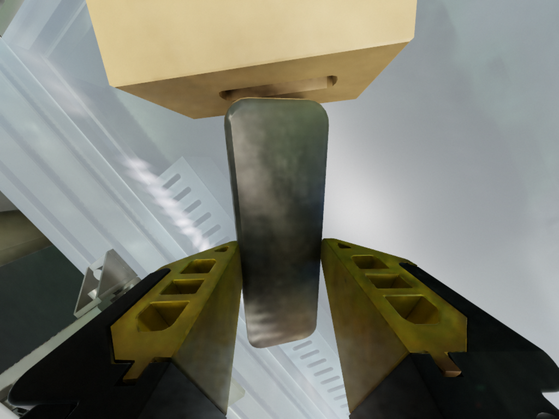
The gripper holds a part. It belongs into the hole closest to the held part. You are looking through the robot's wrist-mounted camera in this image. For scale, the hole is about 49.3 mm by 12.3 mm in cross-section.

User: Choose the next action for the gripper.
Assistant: Tilt the part's tail end 4° right and 5° toward the camera, pivoting on its leading end. Turn it 17° counterclockwise, as seen from its tail end. Shift the part 5.4 mm away from the camera. Then slide it straight in.
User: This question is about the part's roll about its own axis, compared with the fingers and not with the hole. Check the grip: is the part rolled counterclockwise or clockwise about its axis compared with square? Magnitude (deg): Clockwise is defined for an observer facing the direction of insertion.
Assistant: 11° clockwise
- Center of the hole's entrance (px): [276, 89]
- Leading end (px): [278, 98]
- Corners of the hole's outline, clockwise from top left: [214, 92], [340, 74], [334, 87], [226, 101]
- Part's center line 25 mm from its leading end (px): [279, 162]
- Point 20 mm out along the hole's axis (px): [280, 139]
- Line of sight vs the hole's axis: 71°
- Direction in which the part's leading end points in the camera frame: [-0.02, -0.94, -0.33]
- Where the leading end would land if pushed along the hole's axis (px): [277, 84]
